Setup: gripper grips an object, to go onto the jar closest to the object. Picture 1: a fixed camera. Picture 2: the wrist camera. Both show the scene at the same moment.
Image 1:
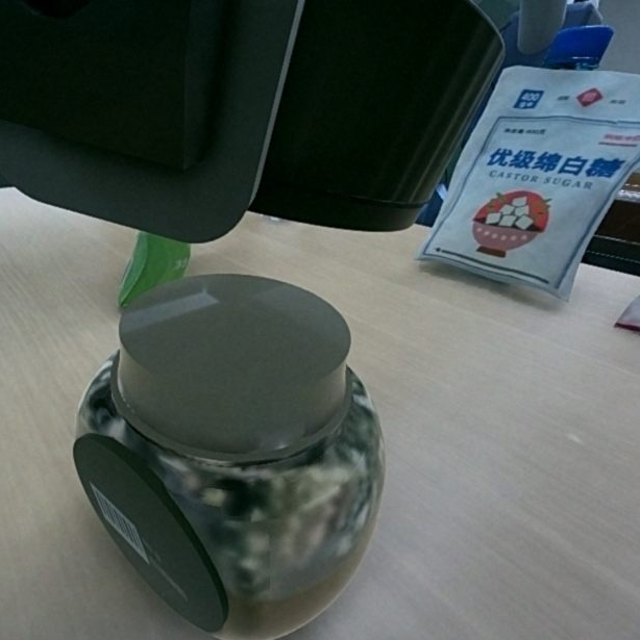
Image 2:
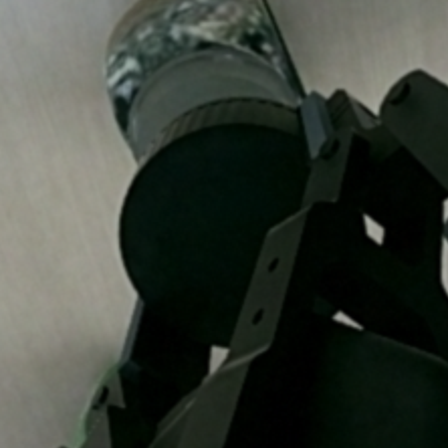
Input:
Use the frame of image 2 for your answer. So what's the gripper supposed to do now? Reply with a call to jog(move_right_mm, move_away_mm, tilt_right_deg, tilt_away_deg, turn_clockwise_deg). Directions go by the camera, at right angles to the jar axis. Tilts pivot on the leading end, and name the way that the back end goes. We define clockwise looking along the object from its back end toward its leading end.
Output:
jog(-5.6, 3.2, 8, 9, 0)
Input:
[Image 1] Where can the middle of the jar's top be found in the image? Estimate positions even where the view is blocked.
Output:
(235, 317)
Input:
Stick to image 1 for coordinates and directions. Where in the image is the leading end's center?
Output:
(231, 157)
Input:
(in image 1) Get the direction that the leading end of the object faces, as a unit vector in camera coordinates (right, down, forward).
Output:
[-0.24, 0.79, 0.56]
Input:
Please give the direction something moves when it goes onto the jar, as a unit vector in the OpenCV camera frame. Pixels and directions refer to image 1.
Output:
[-0.05, 0.84, 0.54]
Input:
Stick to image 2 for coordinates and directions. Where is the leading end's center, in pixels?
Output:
(245, 203)
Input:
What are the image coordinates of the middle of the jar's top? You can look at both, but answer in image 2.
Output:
(217, 149)
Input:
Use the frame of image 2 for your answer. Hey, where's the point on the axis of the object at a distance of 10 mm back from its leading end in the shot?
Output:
(243, 222)
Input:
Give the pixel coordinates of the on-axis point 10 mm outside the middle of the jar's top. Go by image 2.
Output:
(219, 166)
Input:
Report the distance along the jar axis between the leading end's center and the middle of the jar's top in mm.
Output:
35 mm
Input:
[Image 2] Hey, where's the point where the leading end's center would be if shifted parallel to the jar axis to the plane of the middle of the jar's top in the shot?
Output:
(232, 138)
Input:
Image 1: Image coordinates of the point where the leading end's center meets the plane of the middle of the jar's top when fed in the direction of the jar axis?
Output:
(224, 330)
